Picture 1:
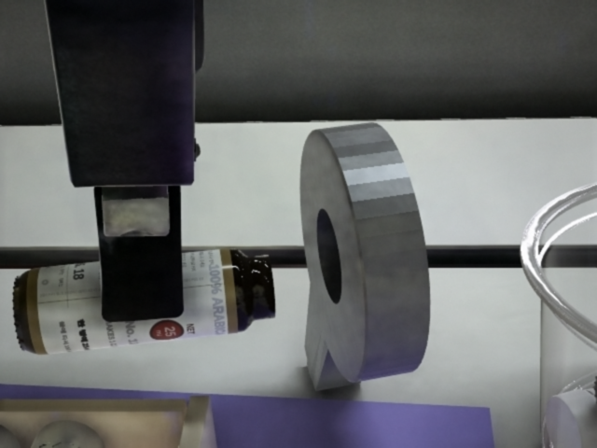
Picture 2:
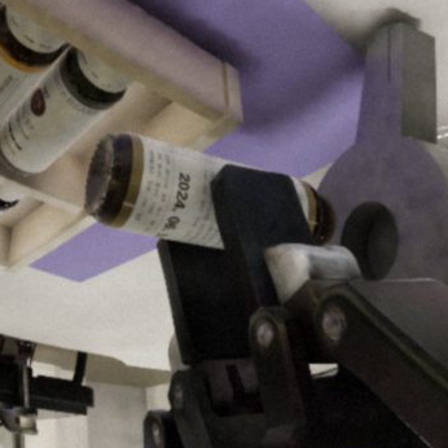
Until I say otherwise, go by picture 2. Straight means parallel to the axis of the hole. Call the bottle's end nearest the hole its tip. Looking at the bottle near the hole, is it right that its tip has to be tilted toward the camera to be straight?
Yes
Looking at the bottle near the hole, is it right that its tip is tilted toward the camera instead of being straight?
No
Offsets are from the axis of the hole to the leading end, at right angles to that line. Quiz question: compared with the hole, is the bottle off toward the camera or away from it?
Away from it
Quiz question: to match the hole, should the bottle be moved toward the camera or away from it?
Toward it
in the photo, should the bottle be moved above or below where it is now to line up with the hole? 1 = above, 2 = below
2
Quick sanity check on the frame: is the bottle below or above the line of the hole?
Above
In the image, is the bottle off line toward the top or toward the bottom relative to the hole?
Toward the top
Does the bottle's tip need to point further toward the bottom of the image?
No
